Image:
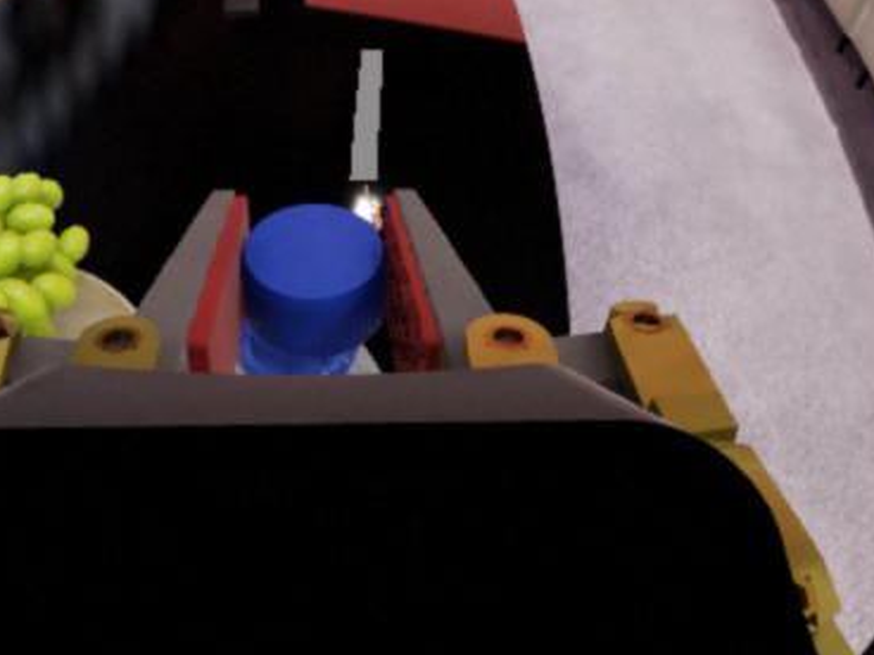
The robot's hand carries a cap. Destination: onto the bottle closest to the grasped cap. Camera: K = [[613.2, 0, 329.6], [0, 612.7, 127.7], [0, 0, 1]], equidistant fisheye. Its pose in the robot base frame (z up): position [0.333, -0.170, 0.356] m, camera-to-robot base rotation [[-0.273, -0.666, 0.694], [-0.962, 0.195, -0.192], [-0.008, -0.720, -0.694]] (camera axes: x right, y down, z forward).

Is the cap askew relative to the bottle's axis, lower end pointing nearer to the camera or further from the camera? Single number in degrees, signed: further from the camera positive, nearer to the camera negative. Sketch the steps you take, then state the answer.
Lower end at [315, 301]
10 mm back along its center line: [314, 268]
If it were straight, that would be at [313, 276]
The difference has a component of 8.3 px further from the camera
At about 4.16 px/mm, that's 8.3 / 4.16 = 2.0 mm
Its rear end leans asin(2.0 / 10) = 12° that way, so its lower end points nearer to the camera
Answer: -12
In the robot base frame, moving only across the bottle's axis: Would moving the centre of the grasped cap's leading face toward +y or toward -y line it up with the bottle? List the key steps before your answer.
Move to the right ≈ -5.1 mm, along [-0.17, -0.98, 0.00]
Move further from the camera ≈ 5.2 mm, along [0.98, -0.17, 0.00]
y: -5.1 × -0.98 + 5.2 × -0.17 = 4.1 mm
Answer: +y
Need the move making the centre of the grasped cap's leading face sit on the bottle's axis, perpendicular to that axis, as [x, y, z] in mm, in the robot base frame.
[6.1, 4.2, 0.0]
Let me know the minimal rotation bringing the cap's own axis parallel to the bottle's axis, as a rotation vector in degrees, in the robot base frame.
[-3, -11, 0]
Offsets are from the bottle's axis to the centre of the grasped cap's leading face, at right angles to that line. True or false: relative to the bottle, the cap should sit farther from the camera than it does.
True
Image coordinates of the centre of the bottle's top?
[292, 305]
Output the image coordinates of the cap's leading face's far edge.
[309, 252]
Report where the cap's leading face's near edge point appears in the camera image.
[321, 358]
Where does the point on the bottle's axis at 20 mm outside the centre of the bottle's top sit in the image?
[286, 258]
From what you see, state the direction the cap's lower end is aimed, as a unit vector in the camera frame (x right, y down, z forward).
[0.00, 0.84, 0.54]
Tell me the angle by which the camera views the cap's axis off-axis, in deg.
41°
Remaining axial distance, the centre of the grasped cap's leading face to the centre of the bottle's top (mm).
10.2 mm
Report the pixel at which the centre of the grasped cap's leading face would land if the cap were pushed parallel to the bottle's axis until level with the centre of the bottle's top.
[316, 323]
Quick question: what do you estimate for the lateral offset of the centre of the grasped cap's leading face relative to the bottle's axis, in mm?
7.3 mm
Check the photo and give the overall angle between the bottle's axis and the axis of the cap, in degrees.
12°
